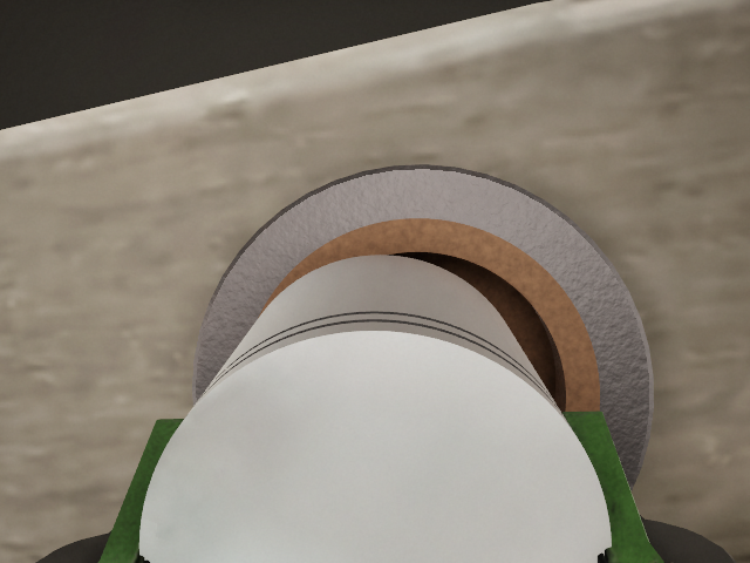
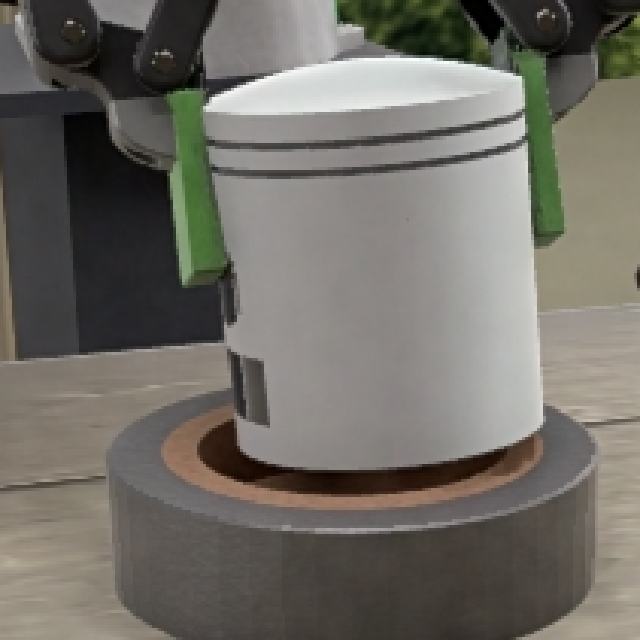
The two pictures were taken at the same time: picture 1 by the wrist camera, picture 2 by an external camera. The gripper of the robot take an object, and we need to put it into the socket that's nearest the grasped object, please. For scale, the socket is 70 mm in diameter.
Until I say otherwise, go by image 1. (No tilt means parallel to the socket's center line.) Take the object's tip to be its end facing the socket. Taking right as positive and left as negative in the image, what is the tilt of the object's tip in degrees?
-4°
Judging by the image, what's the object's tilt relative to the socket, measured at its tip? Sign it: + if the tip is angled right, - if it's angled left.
-4°
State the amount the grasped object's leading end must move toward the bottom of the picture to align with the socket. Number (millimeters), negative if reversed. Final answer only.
0
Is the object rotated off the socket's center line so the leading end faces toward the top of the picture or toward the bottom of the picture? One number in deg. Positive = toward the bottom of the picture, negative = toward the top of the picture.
-4
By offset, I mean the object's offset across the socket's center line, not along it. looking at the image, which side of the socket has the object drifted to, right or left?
left
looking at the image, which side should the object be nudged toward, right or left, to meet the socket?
right
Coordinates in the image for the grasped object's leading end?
(380, 399)
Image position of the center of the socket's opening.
(417, 398)
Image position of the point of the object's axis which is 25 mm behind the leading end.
(379, 438)
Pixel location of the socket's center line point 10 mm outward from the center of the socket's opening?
(416, 408)
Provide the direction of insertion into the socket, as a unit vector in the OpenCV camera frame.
[0.08, -0.10, 0.99]
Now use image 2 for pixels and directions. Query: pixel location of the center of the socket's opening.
(353, 444)
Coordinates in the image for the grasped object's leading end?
(390, 428)
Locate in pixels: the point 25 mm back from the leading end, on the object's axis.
(380, 318)
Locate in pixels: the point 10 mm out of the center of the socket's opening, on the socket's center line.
(352, 402)
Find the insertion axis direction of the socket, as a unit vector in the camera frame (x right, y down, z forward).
[0.00, 0.91, 0.42]
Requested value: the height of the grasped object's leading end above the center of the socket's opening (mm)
3
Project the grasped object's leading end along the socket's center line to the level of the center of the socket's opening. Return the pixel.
(390, 443)
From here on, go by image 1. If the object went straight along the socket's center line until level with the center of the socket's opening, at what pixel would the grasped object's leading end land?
(381, 396)
